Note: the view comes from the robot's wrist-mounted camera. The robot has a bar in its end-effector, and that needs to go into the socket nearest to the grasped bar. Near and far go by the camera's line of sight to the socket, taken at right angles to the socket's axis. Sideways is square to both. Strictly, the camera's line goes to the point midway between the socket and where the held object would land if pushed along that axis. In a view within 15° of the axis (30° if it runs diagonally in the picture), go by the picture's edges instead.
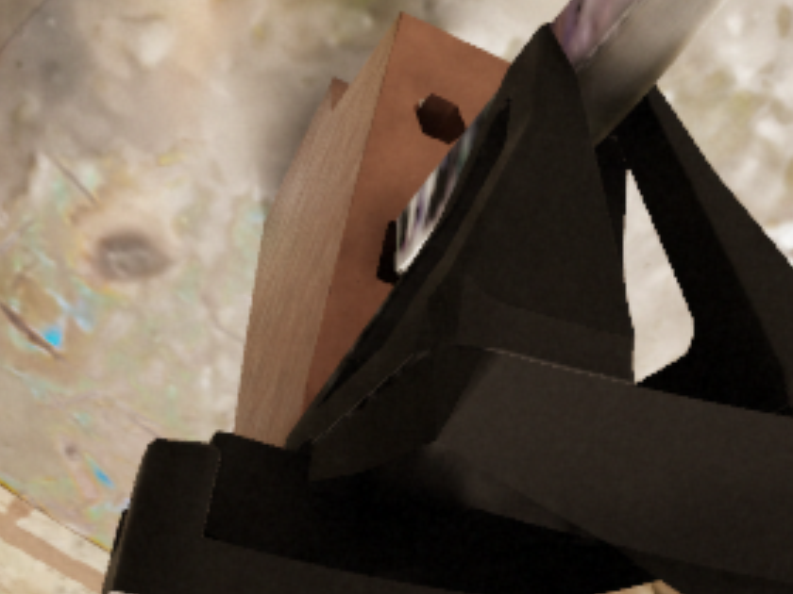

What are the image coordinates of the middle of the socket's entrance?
(412, 259)
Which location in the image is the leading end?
(424, 251)
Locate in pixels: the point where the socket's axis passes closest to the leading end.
(419, 254)
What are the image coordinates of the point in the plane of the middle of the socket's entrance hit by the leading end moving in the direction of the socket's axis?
(418, 257)
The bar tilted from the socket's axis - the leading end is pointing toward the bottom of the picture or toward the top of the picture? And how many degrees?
down, 3°
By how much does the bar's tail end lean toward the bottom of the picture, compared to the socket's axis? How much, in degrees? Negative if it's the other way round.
-3
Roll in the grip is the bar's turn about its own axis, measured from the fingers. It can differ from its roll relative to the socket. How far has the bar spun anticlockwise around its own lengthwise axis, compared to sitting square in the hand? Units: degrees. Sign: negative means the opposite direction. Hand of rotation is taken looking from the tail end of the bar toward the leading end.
+10
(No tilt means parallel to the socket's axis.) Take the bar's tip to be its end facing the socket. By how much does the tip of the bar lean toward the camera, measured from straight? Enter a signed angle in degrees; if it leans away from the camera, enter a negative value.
-4°
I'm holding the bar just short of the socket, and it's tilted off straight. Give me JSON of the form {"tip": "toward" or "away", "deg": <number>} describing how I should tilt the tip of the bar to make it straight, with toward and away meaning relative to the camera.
{"tip": "toward", "deg": 4}
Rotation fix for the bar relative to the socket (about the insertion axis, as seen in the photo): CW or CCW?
CW
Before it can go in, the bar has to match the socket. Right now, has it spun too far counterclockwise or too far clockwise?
counterclockwise
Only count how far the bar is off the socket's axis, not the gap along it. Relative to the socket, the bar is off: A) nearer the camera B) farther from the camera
B
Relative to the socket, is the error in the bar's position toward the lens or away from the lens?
Away from the lens
